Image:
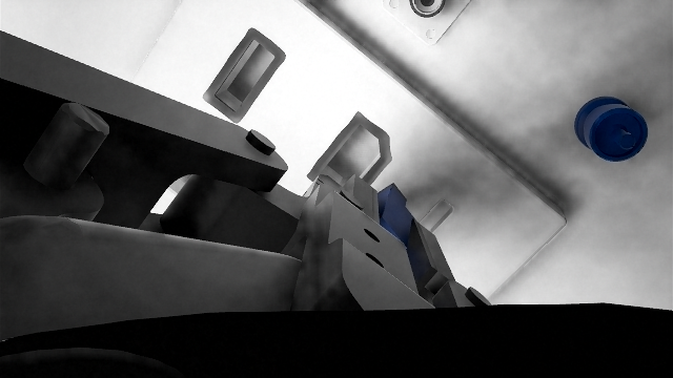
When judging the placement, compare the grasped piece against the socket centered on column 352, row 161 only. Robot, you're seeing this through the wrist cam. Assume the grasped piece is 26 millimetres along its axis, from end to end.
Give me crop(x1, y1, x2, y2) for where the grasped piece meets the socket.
crop(270, 90, 510, 330)
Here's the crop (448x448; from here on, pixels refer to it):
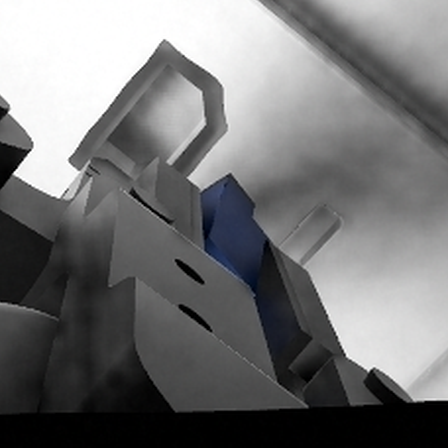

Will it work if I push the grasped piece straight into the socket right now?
No. Tilt the grasped piece's tail end 6.8° closer to the camera, pivoting on its leading end. Shift the grasped piece 10.9 mm left and 8.3 mm closer to the camera. Then push it straight in.

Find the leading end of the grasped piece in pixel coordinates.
(201, 223)

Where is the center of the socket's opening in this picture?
(154, 133)

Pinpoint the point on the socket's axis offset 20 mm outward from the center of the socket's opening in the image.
(133, 173)

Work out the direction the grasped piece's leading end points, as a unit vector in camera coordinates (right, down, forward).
[0.20, -0.40, 0.89]

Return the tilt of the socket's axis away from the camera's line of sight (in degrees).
16.8°

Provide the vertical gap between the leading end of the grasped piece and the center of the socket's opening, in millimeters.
5.7 mm

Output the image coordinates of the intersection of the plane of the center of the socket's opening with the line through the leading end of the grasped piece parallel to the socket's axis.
(204, 210)
